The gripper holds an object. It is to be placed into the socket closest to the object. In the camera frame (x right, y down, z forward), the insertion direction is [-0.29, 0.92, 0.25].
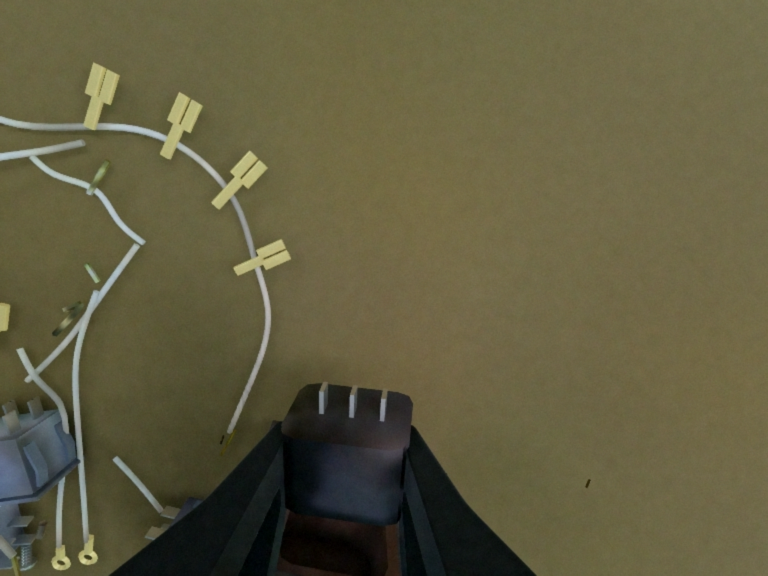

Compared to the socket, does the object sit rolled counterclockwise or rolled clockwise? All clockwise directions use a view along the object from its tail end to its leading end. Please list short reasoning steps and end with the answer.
Across its leading end, its midline runs from (293, 476) to (405, 491)
Matched to the socket, that would run from (291, 482) to (405, 484)
So it's rolled about 9° clockwise
Final answer: clockwise
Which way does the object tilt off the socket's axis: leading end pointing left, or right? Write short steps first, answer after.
Leading end at (348, 483)
20 mm back along its center line: (350, 417)
If it were straight, that would be at (371, 415)
The difference has a component of 18.9 px left
At about 4.28 px/mm, that's 18.9 / 4.28 = 4.4 mm
Its tail end leans asin(4.4 / 20) = 13° that way, so its leading end points right
Final answer: right
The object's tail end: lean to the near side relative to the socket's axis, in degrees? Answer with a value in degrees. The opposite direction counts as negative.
8
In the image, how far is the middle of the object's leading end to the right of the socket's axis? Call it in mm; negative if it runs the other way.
-1.1
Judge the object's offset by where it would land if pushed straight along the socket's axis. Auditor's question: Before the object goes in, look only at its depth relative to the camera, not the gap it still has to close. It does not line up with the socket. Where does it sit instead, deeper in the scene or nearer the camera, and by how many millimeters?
Nearer the camera, 11.5 mm
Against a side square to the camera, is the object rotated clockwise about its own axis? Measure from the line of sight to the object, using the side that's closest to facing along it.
yes
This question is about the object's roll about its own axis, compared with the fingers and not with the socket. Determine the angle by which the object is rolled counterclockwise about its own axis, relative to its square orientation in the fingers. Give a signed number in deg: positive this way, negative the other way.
-9
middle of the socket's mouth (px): (335, 534)
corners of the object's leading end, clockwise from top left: (305, 447), (408, 460), (401, 529), (278, 511)
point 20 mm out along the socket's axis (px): (354, 478)
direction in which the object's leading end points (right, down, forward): [-0.05, 0.93, 0.35]
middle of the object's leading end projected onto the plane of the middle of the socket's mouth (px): (320, 566)
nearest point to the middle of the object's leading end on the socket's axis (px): (361, 457)
